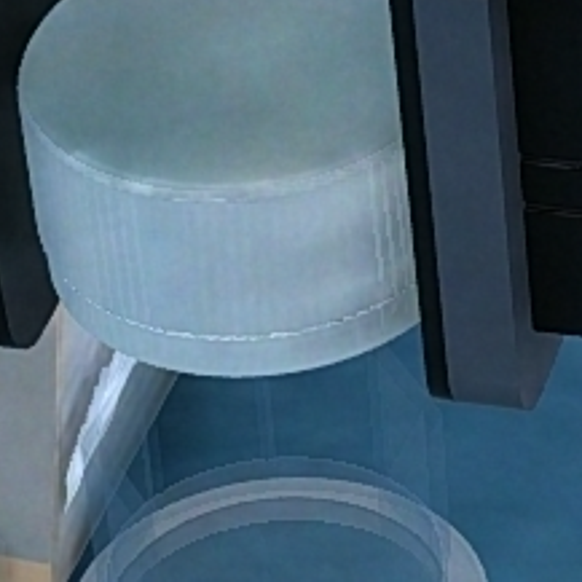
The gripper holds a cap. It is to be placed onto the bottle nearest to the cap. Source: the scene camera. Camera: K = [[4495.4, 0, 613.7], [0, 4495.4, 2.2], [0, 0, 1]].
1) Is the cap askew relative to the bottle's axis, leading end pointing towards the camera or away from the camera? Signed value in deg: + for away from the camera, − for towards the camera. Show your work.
If it were straight, the cap would be seen about 55° from end-on
It's seen about 52° from end-on
Its rear end leans 55 - 52 = 3° towards the camera, so its leading end points away from the camera
Answer: 3
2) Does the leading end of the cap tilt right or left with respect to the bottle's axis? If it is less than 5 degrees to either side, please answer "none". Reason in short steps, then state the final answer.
Leading end at (264, 238)
10 mm back along its center line: (250, 126)
If it were straight, that would be at (254, 122)
The difference has a component of 4.0 px left
At about 14.41 px/mm, that's 4.0 / 14.41 = 0.3 mm
Its rear end leans asin(0.3 / 10) = 2° that way, so its leading end points right
Answer: none
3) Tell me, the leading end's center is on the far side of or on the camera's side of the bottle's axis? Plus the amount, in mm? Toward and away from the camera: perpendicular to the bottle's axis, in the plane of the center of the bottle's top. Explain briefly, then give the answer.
Leading end at (264, 238), bottle at (261, 426)
Gap along the axis ≈ 13.9 mm
Pushed straight on, it lands at (278, 395)
Its miss has a component of 29.0 px away from the camera
Scale that way ≈ 8.44 px/mm
Offset = 29.0 / 8.44 = 3.4 mm
Answer: 3.4 mm to the far side
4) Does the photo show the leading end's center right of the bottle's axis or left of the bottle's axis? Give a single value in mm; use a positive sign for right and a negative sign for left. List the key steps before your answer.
Leading end at (264, 238), bottle at (261, 426)
Gap along the axis ≈ 13.9 mm
Pushed straight on, it lands at (278, 395)
Its miss has a component of 19.9 px right
Scale that way ≈ 13.9 px/mm
Offset = 19.9 / 13.9 = 1.4 mm
Answer: 1.4
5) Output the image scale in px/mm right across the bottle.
14.0
